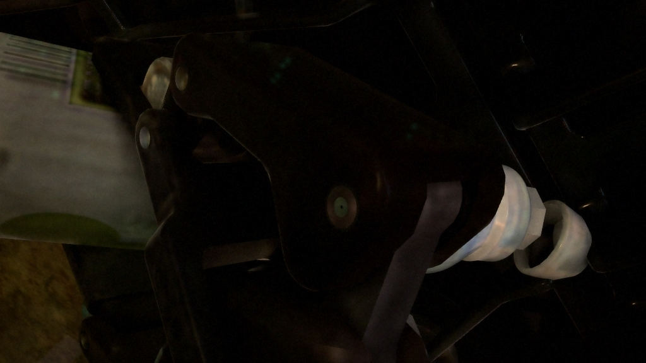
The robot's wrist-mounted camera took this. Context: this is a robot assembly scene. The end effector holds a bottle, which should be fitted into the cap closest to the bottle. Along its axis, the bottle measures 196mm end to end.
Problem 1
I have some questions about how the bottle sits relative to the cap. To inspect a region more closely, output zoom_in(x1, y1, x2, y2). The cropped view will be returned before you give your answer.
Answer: zoom_in(430, 150, 600, 320)
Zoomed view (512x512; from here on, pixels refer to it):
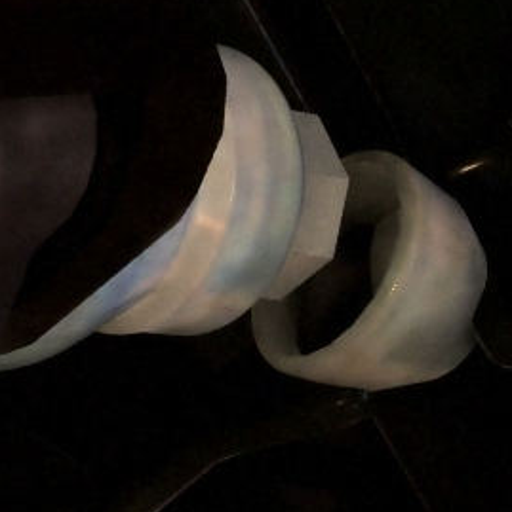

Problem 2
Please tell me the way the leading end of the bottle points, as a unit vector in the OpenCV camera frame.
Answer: [0.89, 0.14, 0.43]

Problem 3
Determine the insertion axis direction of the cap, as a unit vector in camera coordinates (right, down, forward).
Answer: [0.89, 0.42, 0.17]

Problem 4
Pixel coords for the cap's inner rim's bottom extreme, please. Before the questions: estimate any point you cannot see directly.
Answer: (276, 351)

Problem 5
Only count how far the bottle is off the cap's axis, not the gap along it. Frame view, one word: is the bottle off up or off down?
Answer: up

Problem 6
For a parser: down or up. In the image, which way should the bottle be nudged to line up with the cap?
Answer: down

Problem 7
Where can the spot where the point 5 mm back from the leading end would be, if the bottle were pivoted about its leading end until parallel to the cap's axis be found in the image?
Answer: (239, 185)

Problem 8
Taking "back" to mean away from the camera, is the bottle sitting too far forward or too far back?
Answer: too far back

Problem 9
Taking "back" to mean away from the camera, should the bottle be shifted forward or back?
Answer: forward

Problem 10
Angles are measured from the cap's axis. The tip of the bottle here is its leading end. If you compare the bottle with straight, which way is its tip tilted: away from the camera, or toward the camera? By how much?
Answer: Away from the camera, 18 degrees

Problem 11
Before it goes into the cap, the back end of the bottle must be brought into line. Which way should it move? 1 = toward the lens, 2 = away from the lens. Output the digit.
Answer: 2

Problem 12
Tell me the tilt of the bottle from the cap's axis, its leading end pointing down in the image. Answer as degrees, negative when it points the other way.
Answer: -13

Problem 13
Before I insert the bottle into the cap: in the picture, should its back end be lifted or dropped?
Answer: Lifted

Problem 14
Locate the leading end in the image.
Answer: (271, 200)

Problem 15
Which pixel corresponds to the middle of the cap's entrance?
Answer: (326, 257)

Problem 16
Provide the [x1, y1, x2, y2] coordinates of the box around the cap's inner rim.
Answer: [258, 161, 400, 355]

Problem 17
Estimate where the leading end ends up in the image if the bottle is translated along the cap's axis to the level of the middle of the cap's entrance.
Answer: (325, 227)
